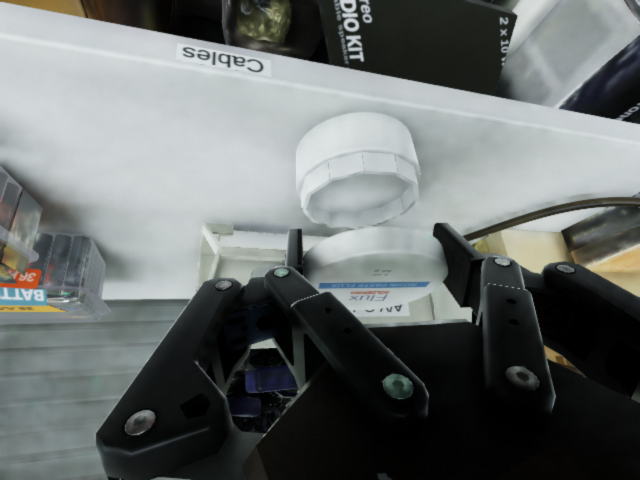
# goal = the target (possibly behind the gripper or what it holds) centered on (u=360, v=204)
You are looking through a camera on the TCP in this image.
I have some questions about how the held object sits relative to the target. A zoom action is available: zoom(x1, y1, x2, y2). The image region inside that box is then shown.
zoom(230, 100, 490, 360)
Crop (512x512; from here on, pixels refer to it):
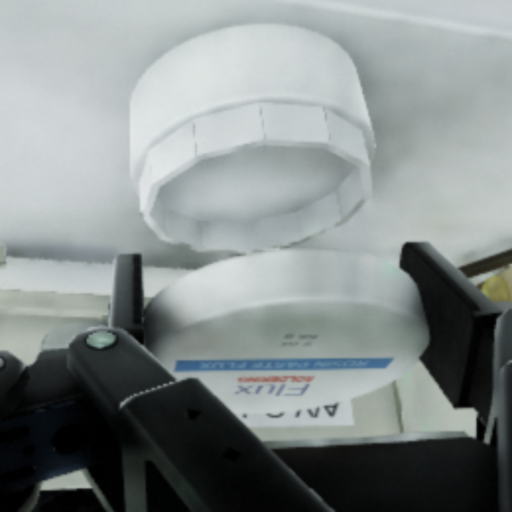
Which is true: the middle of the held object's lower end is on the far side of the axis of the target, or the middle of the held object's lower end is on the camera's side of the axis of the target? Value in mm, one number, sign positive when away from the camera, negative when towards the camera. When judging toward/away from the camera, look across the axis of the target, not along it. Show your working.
Leading end at [275, 318], target at [257, 205]
Gap along the axis ≈ 29.5 mm
Pushed straight on, it lands at [260, 206]
Its miss has a component of 1.3 px away from the camera
Scale that way ≈ 1.88 px/mm
Offset = 1.3 / 1.88 = 0.7 mm
=> +0.7
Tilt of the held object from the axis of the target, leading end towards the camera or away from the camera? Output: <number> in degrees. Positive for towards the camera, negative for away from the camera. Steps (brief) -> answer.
Leading end at [275, 318]
10 mm back along its center line: [281, 358]
If it were straight, that would be at [281, 359]
The difference has a component of 1.5 px towards the camera
At about 1.14 px/mm, that's 1.5 / 1.14 = 1.3 mm
Its tail end leans asin(1.3 / 10) = 7° that way, so its leading end points away from the camera
=> -7
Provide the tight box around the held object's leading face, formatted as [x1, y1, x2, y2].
[138, 244, 417, 370]
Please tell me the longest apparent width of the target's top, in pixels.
231
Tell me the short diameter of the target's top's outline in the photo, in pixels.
109
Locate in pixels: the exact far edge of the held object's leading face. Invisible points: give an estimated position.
[282, 368]
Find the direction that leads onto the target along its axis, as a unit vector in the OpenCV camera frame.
[-0.08, -0.92, 0.39]
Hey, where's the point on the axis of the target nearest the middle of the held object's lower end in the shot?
[272, 317]
